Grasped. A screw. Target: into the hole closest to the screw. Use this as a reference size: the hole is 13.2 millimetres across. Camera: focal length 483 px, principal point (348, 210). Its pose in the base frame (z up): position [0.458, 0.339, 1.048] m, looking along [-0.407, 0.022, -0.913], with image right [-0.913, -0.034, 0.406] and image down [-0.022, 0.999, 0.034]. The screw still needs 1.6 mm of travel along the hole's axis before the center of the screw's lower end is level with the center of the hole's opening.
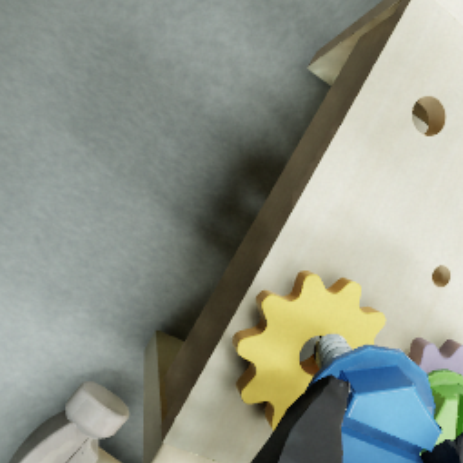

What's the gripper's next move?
Swing the screw's rear end 9 deg right and 3 deg up in the image, pivoting on its leading end. Shift the screw 3.3 mm left and 2.1 mm down in the image. Then push it straight in.

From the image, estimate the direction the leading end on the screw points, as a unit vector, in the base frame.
[-0.16, -0.05, -0.99]

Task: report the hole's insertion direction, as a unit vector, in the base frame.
[0.00, 0.00, -1.00]

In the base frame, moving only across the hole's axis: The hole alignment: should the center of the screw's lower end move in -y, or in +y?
+y

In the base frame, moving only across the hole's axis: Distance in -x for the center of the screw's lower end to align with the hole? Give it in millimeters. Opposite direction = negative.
-3.2
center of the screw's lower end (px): (329, 349)
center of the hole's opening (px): (318, 355)
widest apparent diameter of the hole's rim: 42 px
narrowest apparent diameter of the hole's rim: 36 px
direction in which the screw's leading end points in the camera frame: [-0.26, -0.08, 0.96]
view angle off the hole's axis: 27 deg
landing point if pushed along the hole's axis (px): (327, 348)
